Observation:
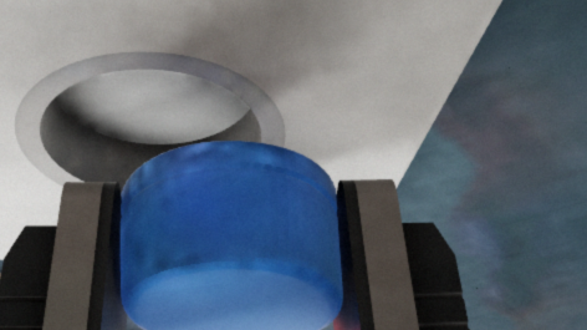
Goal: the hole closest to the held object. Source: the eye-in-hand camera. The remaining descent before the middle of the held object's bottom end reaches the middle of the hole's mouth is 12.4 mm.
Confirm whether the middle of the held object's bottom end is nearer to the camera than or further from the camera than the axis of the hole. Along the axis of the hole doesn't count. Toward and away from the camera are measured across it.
Nearer

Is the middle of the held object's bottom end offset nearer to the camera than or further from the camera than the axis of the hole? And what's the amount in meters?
Nearer, 0.0039 m

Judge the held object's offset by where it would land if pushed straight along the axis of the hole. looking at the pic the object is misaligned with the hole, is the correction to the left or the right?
to the left
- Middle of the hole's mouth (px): (151, 139)
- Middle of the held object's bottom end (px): (229, 198)
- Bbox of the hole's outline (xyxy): [39, 69, 261, 196]
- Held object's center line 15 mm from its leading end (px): (230, 297)
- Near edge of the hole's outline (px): (148, 69)
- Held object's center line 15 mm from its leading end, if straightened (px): (230, 296)
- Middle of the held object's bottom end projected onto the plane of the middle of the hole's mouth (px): (228, 125)
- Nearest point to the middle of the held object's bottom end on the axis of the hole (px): (149, 211)
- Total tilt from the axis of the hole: 1 degree
